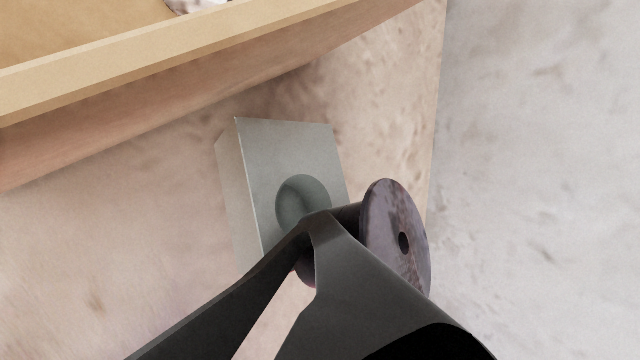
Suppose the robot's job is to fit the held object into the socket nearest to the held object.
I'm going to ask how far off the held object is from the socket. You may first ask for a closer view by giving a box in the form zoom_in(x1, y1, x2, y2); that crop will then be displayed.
zoom_in(240, 90, 510, 360)
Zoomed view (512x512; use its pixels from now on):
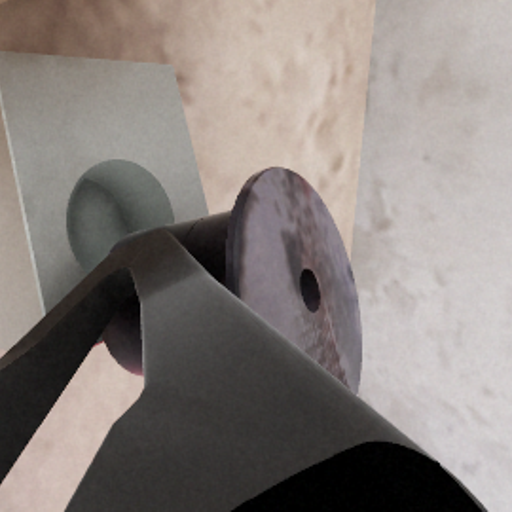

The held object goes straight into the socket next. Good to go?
No. Tilt the held object's tail end 3 degrees down in the image and 7 degrees toward the camera, pivoting on its leading end. Move the held object 21 mm up in the image and 2 mm away from the camera. Then push it straight in.
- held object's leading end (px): (146, 300)
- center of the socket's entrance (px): (125, 222)
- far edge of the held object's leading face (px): (190, 291)
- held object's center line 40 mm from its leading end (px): (292, 291)
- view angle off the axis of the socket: 36 degrees
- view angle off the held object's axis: 44 degrees
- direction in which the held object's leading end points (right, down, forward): [-0.71, 0.25, 0.66]
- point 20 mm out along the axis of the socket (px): (171, 213)
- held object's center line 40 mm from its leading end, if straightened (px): (280, 304)
